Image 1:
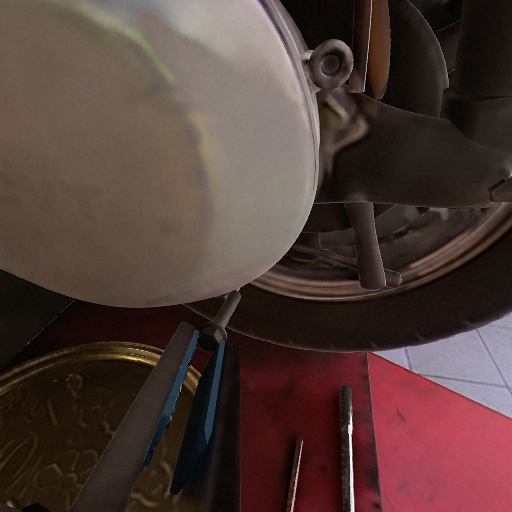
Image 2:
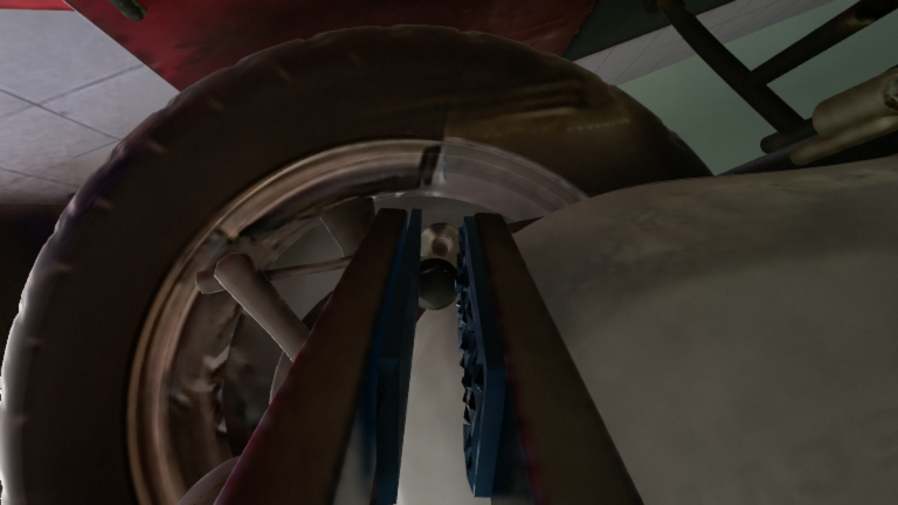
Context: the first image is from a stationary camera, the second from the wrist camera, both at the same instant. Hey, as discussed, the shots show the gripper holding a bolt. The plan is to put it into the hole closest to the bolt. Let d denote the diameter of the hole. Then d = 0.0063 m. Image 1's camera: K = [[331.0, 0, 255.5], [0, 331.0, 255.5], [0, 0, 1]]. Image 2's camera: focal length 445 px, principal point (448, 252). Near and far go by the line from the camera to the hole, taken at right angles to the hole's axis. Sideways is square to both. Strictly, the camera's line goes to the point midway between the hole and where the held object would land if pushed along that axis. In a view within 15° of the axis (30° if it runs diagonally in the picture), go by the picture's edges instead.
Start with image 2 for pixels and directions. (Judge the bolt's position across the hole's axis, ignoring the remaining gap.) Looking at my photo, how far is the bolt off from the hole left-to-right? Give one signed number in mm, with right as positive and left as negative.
-6 mm

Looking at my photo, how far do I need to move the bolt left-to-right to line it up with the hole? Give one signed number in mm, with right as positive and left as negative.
+6 mm

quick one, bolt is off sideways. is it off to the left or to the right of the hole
to the left

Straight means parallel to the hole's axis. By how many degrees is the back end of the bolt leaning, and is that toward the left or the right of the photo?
5°, toward the right.

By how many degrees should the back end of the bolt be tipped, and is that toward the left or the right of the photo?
5°, toward the left.

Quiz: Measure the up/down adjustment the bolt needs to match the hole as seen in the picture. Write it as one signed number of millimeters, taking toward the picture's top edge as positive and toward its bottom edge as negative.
+7 mm

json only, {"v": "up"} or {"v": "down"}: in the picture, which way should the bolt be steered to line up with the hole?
{"v": "up"}

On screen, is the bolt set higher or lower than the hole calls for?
lower

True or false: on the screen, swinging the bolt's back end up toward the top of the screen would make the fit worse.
False

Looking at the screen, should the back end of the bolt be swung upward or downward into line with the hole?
upward

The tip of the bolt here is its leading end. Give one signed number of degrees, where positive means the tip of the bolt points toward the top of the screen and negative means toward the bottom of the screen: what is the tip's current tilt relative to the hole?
9
